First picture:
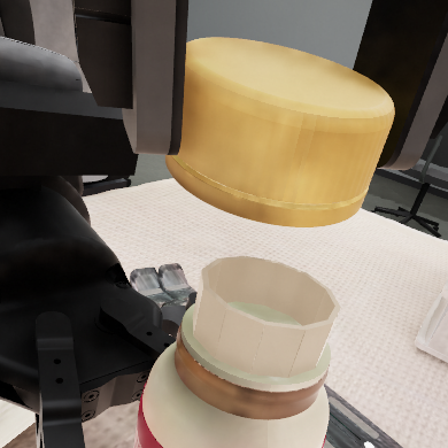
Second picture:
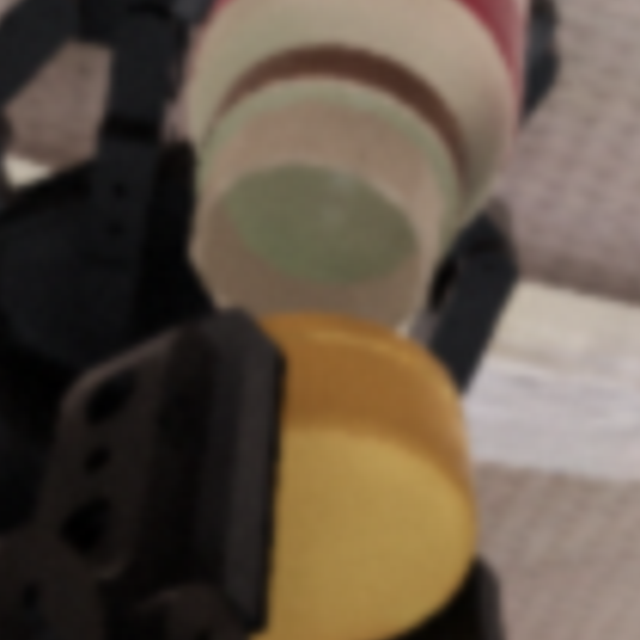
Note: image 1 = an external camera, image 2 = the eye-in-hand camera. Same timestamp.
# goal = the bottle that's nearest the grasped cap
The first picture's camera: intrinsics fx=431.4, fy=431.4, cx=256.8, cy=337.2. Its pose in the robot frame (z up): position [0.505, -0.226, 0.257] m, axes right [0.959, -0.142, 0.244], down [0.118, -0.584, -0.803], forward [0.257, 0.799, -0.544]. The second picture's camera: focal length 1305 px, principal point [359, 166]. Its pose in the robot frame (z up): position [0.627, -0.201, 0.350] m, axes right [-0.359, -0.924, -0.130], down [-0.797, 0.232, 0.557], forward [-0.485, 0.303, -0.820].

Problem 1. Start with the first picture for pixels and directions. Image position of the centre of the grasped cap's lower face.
[266, 173]

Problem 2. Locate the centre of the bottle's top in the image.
[272, 288]

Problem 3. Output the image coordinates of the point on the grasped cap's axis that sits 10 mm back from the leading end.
[278, 121]

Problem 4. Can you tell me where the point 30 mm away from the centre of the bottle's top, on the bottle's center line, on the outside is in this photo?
[312, 157]

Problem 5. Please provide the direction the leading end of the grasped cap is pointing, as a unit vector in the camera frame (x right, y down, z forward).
[-0.20, 0.69, 0.69]

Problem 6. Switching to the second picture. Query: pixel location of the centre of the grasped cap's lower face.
[304, 435]

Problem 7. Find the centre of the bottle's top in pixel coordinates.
[311, 258]

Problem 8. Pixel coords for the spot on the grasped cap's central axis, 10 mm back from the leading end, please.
[306, 498]

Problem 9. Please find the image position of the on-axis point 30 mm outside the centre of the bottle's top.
[271, 416]

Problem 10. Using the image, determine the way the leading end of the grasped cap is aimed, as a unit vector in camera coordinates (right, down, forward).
[-0.06, -0.56, 0.83]

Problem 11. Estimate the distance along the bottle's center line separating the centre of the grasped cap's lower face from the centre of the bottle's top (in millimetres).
25.3

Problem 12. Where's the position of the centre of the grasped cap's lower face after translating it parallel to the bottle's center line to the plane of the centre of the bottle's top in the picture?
[334, 303]

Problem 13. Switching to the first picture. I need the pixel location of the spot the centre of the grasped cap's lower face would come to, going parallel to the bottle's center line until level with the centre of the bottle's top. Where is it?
[238, 283]

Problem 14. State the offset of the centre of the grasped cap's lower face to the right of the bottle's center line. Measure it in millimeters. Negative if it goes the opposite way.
-7.9

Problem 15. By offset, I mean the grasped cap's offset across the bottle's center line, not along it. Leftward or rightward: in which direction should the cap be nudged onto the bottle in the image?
Rightward

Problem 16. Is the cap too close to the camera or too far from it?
Too close

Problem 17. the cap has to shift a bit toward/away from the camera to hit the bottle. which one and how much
away, 2.2 mm

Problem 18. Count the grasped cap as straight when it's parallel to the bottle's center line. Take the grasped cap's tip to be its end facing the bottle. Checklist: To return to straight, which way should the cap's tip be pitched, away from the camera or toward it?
The tip should be pitched 10.8° toward the camera.

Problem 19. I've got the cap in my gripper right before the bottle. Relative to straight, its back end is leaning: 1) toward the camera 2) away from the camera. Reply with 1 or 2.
1
